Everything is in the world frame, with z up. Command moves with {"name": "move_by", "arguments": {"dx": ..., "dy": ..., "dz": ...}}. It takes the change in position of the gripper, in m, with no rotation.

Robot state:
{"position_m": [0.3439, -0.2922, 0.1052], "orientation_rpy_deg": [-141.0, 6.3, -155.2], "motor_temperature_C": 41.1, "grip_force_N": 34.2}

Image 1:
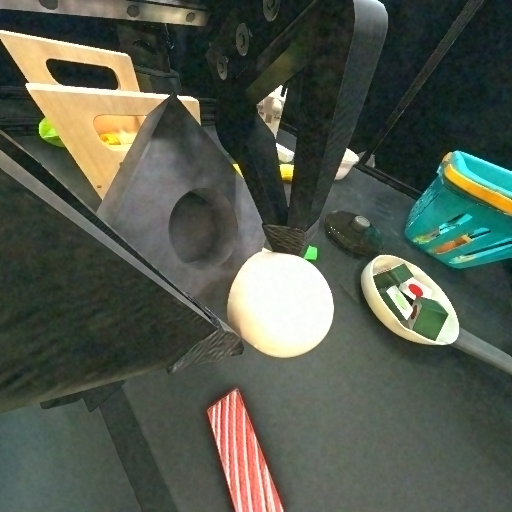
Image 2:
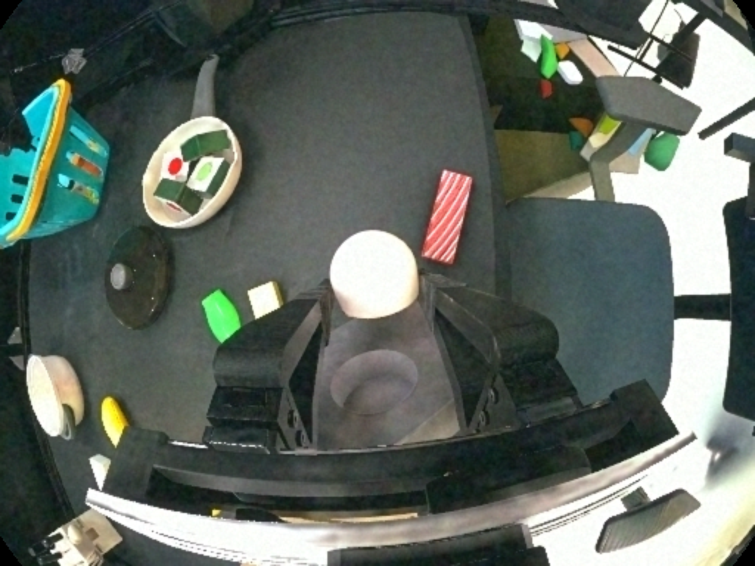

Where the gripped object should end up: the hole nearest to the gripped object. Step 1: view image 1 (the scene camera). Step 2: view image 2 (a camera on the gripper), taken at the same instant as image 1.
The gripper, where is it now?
[0.3439, -0.2922, 0.1052]
